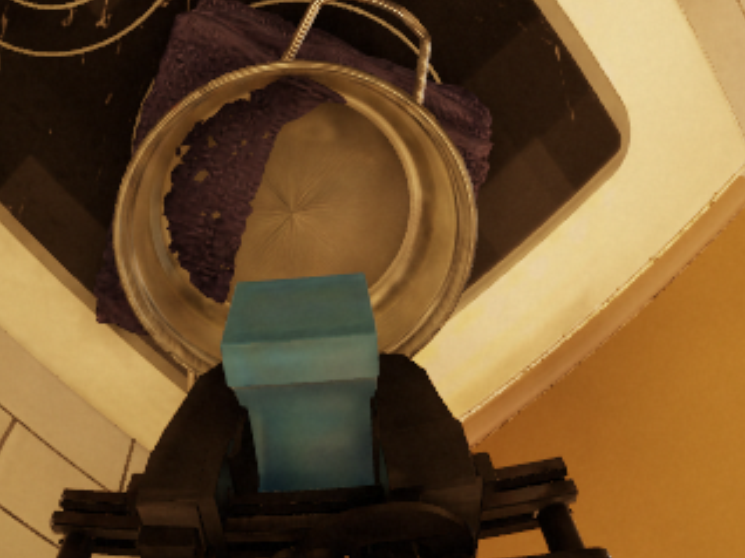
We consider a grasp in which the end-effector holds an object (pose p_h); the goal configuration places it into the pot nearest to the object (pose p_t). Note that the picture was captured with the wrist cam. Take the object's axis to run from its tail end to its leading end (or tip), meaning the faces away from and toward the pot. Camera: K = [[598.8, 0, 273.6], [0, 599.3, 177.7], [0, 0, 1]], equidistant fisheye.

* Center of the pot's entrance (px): [298, 250]
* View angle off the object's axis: 36°
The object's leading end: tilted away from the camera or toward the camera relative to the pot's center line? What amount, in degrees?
1° away
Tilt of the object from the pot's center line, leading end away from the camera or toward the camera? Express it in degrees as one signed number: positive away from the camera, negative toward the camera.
1
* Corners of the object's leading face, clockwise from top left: [235, 281], [364, 270], [372, 475], [266, 481]
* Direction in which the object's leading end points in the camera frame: [0.05, -0.27, 0.96]
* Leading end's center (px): [311, 389]
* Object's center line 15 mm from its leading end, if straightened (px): [316, 428]
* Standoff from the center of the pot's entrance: 25 mm
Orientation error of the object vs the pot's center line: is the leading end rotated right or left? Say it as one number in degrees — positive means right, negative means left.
4
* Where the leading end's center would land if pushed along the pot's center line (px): [303, 337]
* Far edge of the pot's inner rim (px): [319, 394]
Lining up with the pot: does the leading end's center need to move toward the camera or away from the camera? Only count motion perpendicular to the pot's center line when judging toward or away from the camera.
Toward
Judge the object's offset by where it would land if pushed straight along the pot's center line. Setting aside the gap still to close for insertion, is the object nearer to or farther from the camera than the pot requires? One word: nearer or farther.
farther
